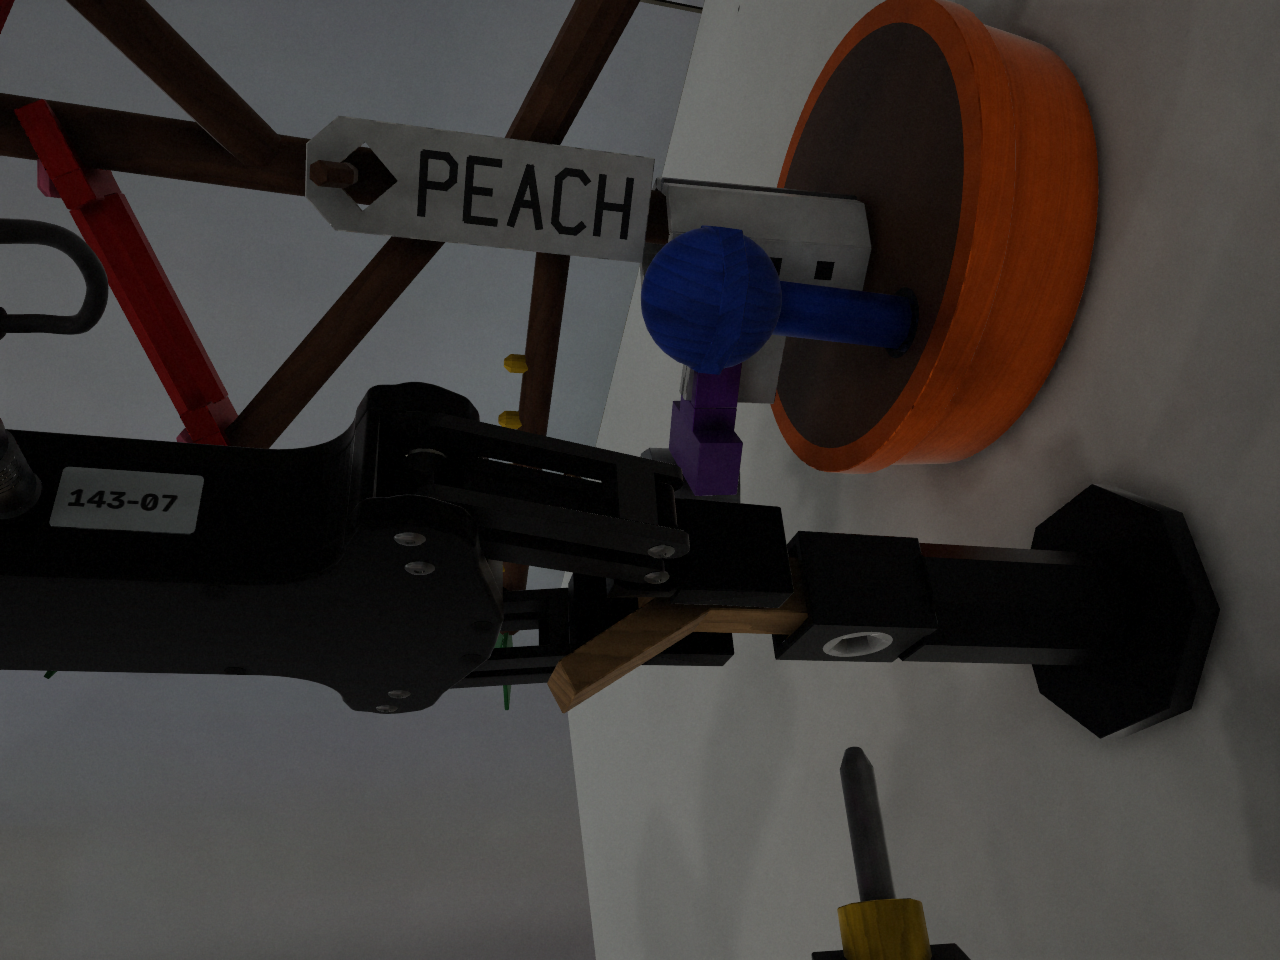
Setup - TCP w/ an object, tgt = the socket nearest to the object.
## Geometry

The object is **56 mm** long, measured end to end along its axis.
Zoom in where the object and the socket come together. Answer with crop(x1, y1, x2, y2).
crop(680, 600, 1040, 960)
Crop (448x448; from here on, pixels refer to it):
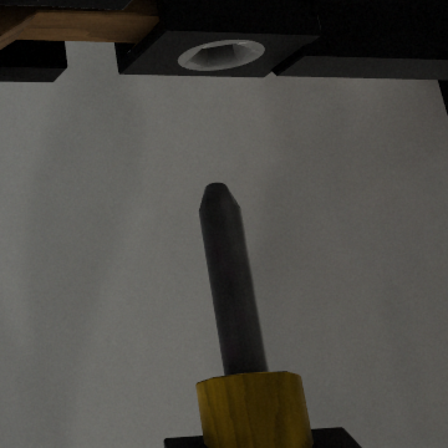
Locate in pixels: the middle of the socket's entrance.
[220, 55]
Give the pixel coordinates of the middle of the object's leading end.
[215, 184]
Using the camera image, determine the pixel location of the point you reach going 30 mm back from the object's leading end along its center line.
[249, 391]
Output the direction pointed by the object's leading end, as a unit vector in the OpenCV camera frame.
[-0.06, -0.86, 0.50]
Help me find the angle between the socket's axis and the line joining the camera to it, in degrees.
71 deg
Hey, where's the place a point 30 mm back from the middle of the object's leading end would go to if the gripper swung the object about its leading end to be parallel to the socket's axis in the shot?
[252, 391]
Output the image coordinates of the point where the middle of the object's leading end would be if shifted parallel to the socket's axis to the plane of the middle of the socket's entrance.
[194, 65]
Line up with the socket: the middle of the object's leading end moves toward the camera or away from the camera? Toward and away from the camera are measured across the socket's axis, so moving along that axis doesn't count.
Toward
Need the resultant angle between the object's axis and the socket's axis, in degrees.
1 deg
